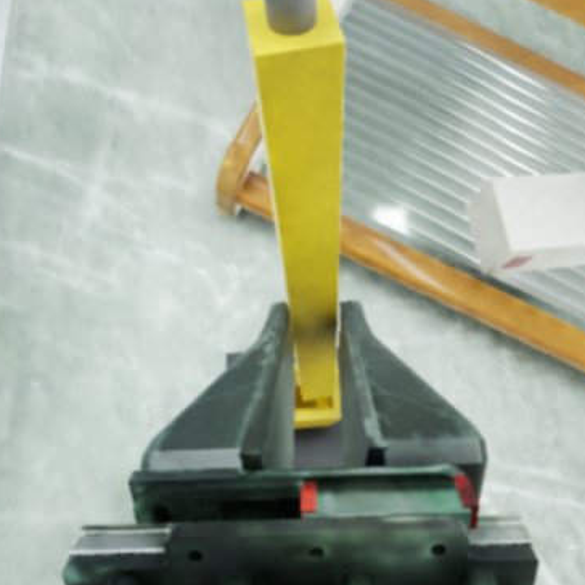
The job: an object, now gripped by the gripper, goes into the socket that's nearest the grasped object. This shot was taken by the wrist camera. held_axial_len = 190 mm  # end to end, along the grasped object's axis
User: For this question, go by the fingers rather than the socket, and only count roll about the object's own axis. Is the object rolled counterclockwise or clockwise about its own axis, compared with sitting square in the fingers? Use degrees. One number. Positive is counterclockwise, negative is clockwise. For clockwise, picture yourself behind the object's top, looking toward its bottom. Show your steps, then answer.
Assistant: Across its bottom, its midline runs from [301, 388] to [330, 382]
Square in the fingers, that would run from [301, 385] to [331, 384]
So it's rolled about 10° counterclockwise
Answer: 10
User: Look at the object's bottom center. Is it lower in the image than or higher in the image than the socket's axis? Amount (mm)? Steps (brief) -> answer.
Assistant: Bottom at [316, 385], socket at [311, 390]
Gap along the axis ≈ 4.0 mm
Pushed straight in, it lands at [314, 386]
Its miss has a component of 3.7 px toward the top of the picture
Scale that way ≈ 2.27 px/mm
Offset = 3.7 / 2.27 = 1.6 mm
Answer: higher, 1.6 mm
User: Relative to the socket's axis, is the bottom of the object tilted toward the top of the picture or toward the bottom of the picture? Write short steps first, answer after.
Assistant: Bottom at [316, 385]
50 mm back along its center line: [312, 336]
If it were straight, that would be at [341, 358]
The difference has a component of 22.3 px toward the top of the picture
At about 2.79 px/mm, that's 22.3 / 2.79 = 8.0 mm
Its top leans asin(8.0 / 50) = 9° that way, so its bottom points toward the bottom of the picture
Answer: down
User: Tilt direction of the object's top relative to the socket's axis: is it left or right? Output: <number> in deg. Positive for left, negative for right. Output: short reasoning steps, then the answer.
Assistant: Bottom at [316, 385]
50 mm back along its center line: [312, 336]
If it were straight, that would be at [341, 358]
The difference has a component of 27.2 px left
At about 2.83 px/mm, that's 27.2 / 2.83 = 9.6 mm
Its top leans asin(9.6 / 50) = 11° that way, so its bottom points right
Answer: 11
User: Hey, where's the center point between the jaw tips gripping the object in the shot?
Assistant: [315, 340]
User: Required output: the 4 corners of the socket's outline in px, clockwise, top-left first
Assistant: [290, 372], [328, 370], [332, 408], [293, 411]
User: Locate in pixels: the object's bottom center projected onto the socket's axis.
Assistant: [312, 388]
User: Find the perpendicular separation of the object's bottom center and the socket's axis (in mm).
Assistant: 2.2 mm
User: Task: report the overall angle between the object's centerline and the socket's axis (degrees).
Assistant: 15 degrees
